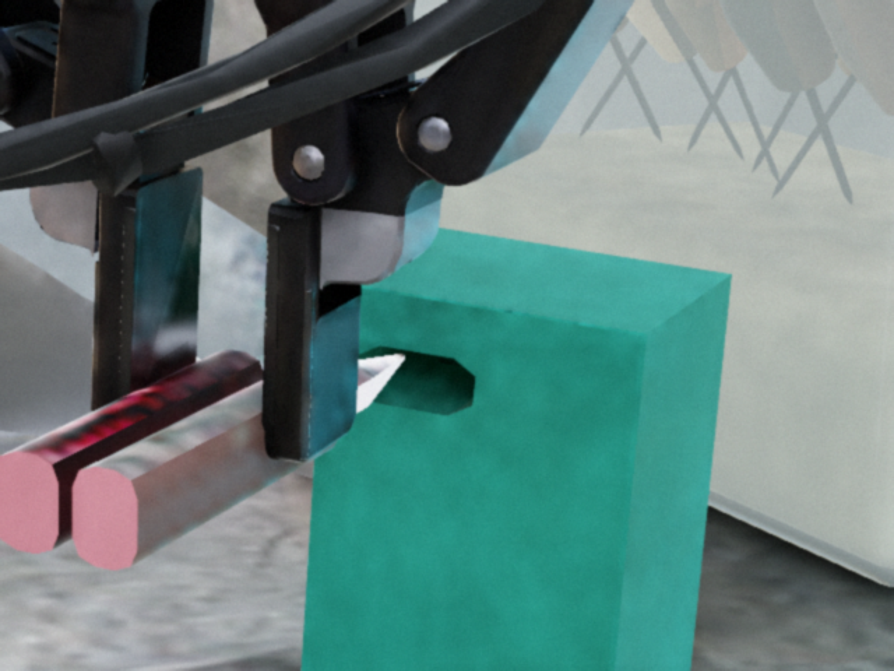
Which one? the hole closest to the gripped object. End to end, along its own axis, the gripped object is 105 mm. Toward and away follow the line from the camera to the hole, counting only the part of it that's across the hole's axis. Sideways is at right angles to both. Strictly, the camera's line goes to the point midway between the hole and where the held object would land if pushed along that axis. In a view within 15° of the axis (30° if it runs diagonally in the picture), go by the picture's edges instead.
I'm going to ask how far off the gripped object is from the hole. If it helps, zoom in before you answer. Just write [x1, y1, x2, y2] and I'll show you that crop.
[170, 150, 540, 520]
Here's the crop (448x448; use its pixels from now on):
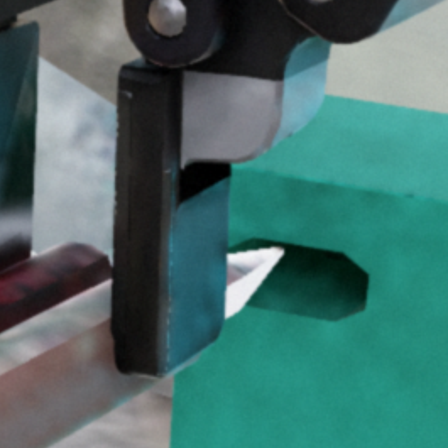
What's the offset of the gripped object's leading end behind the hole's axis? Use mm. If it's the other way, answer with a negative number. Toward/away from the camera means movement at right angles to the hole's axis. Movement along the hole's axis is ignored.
+2.2
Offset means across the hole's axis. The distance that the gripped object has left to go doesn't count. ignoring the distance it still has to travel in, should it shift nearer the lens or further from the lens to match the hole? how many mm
nearer the lens, 2.2 mm
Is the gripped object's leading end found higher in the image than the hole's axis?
Yes
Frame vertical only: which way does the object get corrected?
Toward the bottom
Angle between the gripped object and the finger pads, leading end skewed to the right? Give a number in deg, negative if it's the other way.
+1.0
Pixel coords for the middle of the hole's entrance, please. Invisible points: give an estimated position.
(294,279)
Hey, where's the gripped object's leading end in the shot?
(245,244)
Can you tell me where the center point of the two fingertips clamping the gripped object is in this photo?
(68,338)
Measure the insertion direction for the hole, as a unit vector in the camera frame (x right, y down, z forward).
[0.37, -0.21, 0.90]
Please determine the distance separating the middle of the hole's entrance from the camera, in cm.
42.8 cm
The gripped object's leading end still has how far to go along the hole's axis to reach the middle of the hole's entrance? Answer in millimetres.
3.4 mm
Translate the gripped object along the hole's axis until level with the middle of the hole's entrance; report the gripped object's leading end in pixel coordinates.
(255,239)
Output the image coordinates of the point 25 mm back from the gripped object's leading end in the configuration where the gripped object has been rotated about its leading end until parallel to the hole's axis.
(170,285)
